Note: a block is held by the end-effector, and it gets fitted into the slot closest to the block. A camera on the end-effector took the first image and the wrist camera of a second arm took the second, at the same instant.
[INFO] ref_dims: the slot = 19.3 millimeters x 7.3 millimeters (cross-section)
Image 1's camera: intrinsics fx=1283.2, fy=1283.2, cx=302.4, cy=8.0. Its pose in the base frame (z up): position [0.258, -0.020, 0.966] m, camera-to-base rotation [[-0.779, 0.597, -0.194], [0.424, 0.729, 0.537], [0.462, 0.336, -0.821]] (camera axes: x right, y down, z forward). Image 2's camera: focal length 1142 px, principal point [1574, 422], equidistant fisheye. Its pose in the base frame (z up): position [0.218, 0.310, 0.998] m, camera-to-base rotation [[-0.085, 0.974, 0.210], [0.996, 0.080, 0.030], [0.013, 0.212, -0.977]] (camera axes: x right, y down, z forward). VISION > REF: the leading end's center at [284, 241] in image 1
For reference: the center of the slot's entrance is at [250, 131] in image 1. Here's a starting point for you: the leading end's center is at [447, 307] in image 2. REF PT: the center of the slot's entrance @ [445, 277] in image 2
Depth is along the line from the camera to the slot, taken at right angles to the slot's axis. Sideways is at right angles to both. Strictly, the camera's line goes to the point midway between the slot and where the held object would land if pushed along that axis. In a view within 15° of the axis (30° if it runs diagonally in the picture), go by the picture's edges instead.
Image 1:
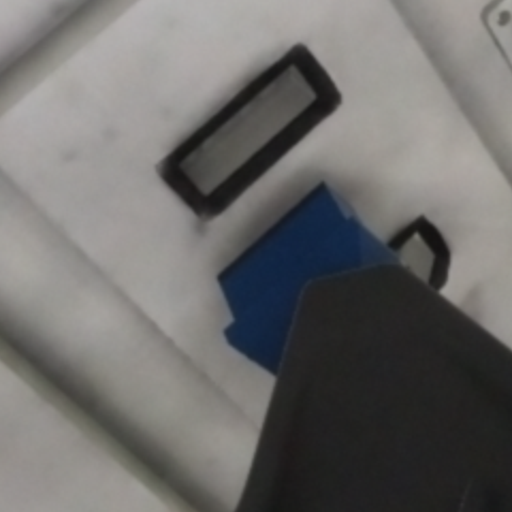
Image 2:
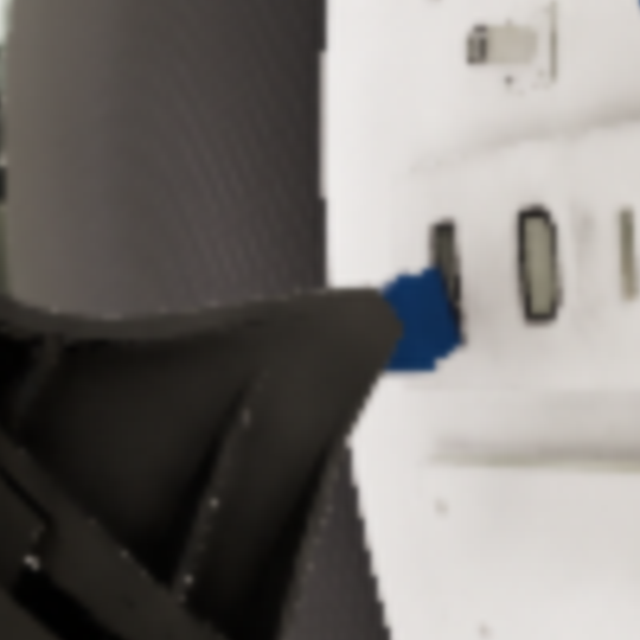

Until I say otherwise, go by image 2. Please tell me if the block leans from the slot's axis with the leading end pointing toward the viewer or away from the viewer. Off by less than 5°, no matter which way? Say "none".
none
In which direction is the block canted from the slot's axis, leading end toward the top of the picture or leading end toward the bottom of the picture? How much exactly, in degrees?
Up, 10.5°
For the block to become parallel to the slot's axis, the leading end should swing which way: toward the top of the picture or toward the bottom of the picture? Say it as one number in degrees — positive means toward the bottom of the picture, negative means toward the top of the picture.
10.5
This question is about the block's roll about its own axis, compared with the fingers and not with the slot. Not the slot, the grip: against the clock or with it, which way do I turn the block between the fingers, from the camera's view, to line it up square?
with
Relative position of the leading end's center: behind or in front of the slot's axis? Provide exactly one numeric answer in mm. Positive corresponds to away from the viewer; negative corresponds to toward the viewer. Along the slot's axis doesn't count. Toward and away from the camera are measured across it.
-10.5
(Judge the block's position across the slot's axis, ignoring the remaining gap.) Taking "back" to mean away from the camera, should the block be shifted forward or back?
back
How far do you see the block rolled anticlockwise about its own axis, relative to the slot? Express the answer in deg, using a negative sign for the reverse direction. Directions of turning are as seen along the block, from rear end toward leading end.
8.5
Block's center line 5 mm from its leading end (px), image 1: [297, 265]
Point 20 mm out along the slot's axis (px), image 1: [326, 205]
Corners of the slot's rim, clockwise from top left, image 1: [176, 165], [293, 62], [320, 100], [207, 200]
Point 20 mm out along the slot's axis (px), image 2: [376, 289]
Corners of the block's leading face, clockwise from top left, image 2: [428, 268], [441, 262], [467, 345], [453, 350]
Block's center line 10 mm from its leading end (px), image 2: [413, 323]
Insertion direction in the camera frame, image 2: [-0.01, -0.21, 0.98]
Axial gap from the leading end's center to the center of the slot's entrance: 7.5 mm
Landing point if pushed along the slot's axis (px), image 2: [472, 302]
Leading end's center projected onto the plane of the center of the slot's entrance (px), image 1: [258, 213]
